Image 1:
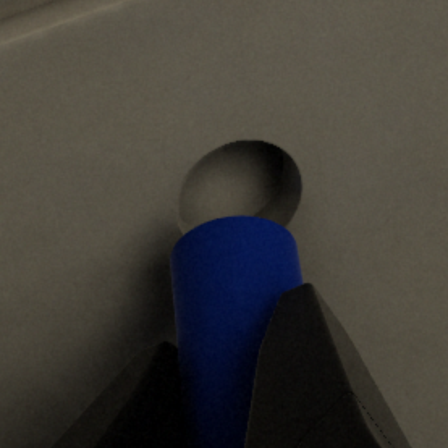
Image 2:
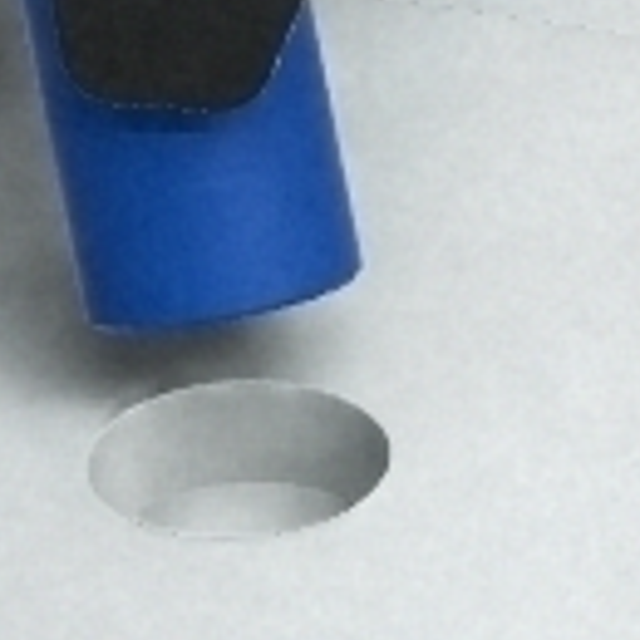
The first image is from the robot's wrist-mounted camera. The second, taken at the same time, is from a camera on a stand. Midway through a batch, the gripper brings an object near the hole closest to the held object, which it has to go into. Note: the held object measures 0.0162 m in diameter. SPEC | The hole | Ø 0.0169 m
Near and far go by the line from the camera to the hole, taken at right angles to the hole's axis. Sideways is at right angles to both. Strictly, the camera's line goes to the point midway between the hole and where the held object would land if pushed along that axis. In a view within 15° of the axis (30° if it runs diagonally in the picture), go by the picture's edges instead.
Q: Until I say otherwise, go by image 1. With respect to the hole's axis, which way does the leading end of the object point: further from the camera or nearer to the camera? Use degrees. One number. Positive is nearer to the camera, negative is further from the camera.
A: 12
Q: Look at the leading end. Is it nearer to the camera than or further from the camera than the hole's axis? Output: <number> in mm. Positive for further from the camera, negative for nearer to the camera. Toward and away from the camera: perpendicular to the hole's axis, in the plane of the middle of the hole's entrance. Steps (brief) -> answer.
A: Image 1: leading end at x=233, y=253, hole at x=239, y=199
Image 2: leading end at x=226, y=299, hole at x=238, y=456
Let g be the gap along the axis, d the offset away from image 1's camera, and s the offset to the right in image 1
s ≈ -4.3 mm
In image 1 it looks 5.4 mm out along the axis: 0.59 g + 0.81 d + 0.02 s = 5.4
In image 2 it looks 9.0 mm out along the axis: 0.86 g + 0.1 d - 0.51 s = 9.0
Solving: g = 7.8 mm, d = 1.1 mm
Answer: 1.1
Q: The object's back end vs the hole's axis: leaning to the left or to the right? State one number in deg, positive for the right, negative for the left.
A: -18
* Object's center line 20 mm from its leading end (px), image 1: x=250, y=388
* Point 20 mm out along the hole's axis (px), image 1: x=292, y=283
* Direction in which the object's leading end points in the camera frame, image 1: [-0.12, -0.78, 0.62]
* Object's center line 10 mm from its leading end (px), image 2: x=192, y=129
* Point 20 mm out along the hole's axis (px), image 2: x=219, y=152
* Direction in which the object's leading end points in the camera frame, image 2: [0.18, 0.96, 0.20]
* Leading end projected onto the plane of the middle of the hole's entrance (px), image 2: x=233, y=417
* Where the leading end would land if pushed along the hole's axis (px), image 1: x=215, y=222
